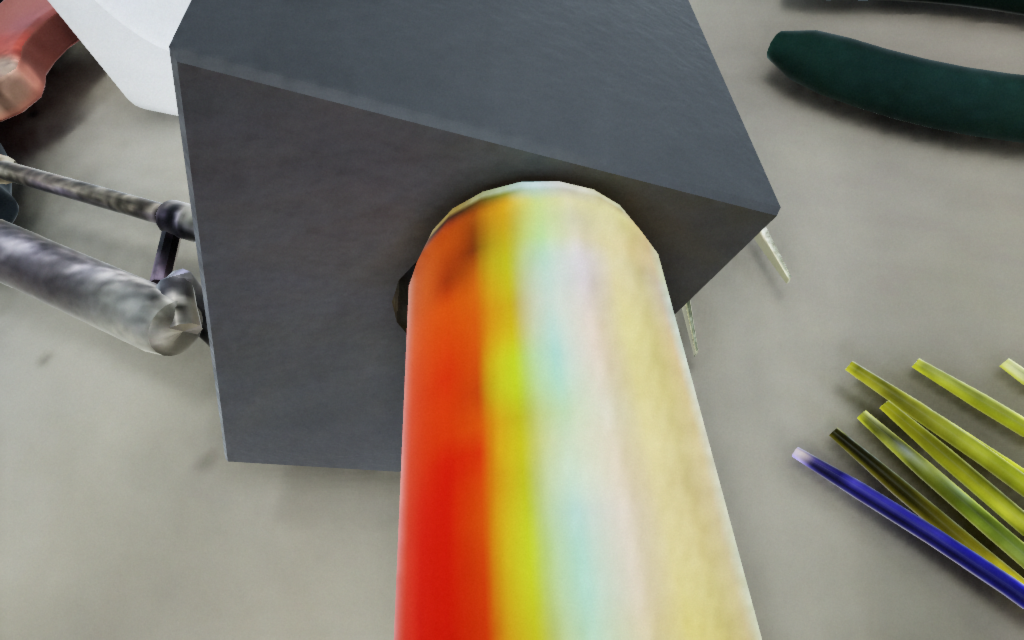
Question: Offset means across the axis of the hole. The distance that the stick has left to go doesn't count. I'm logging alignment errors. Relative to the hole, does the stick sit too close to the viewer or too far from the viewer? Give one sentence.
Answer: It sits too close to the viewer.
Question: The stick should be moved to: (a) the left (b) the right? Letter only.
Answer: a
